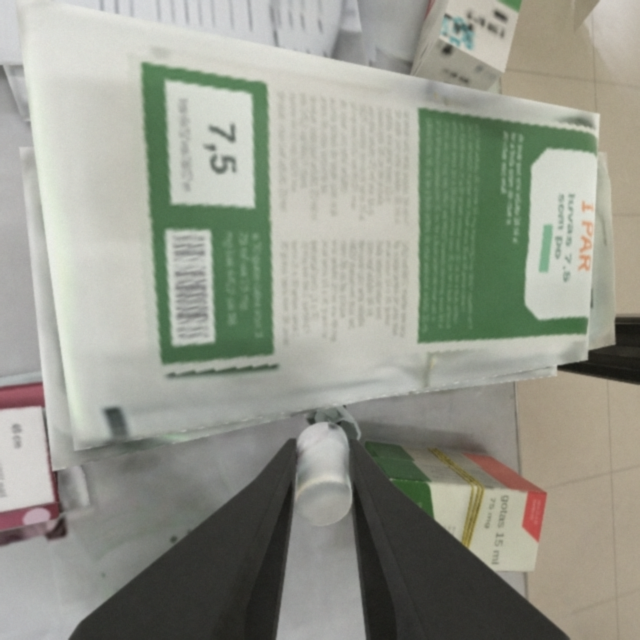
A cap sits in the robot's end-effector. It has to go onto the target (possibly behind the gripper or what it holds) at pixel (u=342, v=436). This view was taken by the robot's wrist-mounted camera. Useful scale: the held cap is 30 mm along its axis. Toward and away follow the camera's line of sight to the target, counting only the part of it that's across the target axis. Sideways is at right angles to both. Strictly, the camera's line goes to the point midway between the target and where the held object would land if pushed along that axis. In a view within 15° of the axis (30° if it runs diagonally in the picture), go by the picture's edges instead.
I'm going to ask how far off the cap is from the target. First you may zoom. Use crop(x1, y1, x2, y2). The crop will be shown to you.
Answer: crop(260, 400, 410, 550)
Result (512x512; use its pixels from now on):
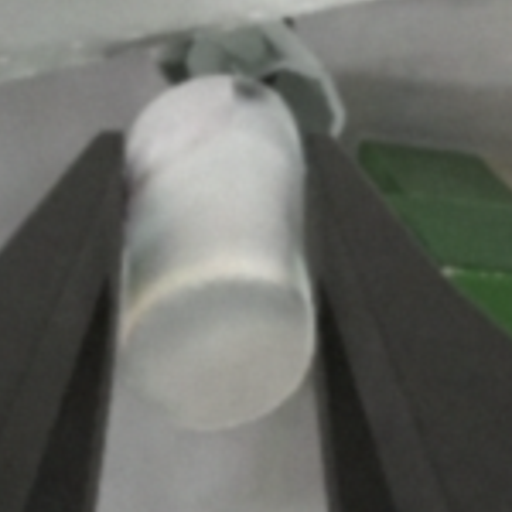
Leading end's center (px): (211, 147)
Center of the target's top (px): (283, 123)
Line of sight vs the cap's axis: 36°
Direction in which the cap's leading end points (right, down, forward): [-0.01, -0.19, 0.98]
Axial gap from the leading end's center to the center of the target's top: 4 mm
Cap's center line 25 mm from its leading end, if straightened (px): (262, 267)
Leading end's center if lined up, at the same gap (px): (291, 136)
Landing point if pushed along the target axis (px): (205, 132)
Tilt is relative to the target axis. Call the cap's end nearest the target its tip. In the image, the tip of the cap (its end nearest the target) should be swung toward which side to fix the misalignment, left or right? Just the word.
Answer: left
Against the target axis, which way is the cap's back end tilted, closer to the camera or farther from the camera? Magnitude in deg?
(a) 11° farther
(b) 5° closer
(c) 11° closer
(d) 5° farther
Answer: d
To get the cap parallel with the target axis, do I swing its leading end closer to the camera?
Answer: No
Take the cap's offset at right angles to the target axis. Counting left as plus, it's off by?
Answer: 10 mm
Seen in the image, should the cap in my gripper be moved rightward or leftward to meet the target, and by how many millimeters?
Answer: Rightward, 10 mm
